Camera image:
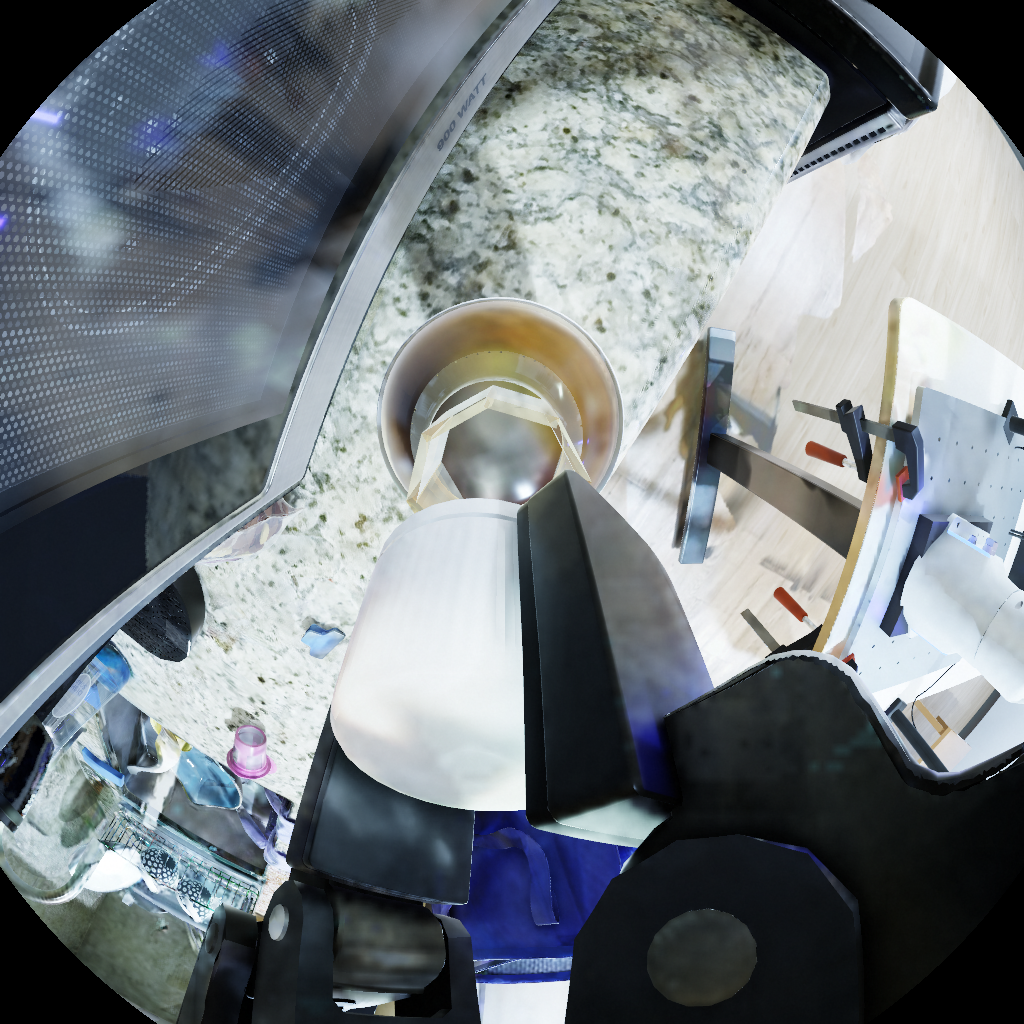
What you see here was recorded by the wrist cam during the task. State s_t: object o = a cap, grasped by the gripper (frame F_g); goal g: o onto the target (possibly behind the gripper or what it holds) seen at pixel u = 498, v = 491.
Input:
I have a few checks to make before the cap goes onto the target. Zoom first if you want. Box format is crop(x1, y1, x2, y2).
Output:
crop(160, 320, 730, 890)
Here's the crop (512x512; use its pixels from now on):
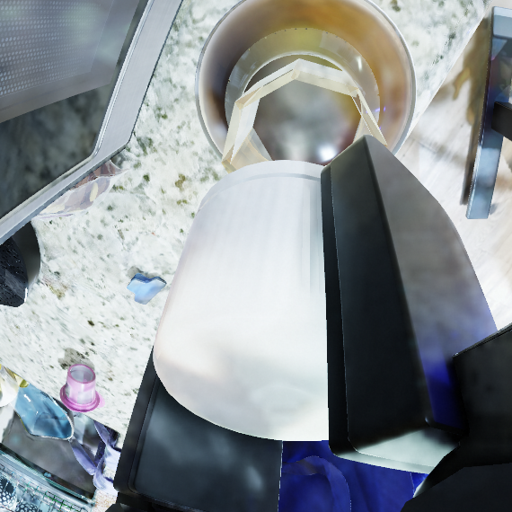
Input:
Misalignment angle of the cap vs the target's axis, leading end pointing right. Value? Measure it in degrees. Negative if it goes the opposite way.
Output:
0
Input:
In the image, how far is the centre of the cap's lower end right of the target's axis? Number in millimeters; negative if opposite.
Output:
-0.5
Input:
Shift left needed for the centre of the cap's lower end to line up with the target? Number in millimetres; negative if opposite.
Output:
-0.5
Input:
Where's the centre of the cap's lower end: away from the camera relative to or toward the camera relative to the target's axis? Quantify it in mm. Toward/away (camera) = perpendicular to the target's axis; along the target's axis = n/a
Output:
Away, 13.7 mm
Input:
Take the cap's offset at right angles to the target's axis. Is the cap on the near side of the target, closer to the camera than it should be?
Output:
No
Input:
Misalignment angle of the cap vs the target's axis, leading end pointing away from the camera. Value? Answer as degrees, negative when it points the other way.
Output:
-9
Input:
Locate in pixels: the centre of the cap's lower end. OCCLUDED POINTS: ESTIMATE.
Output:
[290, 248]
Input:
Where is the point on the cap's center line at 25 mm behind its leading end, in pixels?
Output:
[275, 396]
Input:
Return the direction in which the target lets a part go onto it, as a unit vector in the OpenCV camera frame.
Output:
[0.00, -0.35, 0.94]
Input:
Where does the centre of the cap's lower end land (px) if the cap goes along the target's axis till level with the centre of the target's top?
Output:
[292, 233]
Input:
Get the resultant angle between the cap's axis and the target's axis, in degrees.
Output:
9 degrees
